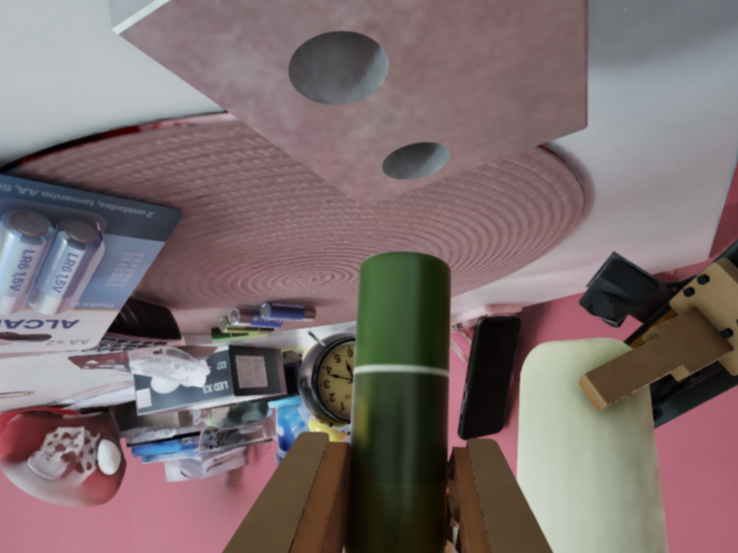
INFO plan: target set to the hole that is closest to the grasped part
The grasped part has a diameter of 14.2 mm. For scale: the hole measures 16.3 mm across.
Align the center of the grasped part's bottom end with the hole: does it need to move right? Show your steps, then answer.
Leading end at (405, 258), hole at (339, 71)
Gap along the axis ≈ 32.6 mm
Pushed straight in, it lands at (371, 67)
Its miss has a component of 32.7 px right
Scale that way ≈ 6.12 px/mm
Offset = 32.7 / 6.12 = 5.3 mm
=> No
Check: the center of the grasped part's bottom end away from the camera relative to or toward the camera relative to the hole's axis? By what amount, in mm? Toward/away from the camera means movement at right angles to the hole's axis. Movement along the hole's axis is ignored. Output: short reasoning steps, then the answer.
Leading end at (405, 258), hole at (339, 71)
Gap along the axis ≈ 32.6 mm
Pushed straight in, it lands at (371, 67)
Its miss has a component of 0.5 px away from the camera
Scale that way ≈ 4.47 px/mm
Offset = 0.5 / 4.47 = 0.1 mm
=> Away, 0.1 mm
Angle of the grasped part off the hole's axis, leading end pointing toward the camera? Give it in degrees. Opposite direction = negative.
-4
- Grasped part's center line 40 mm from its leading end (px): (395, 528)
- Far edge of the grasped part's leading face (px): (406, 272)
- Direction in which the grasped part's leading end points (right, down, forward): [0.03, -0.98, 0.18]
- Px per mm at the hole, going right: 6.1
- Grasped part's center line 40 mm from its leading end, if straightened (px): (452, 519)
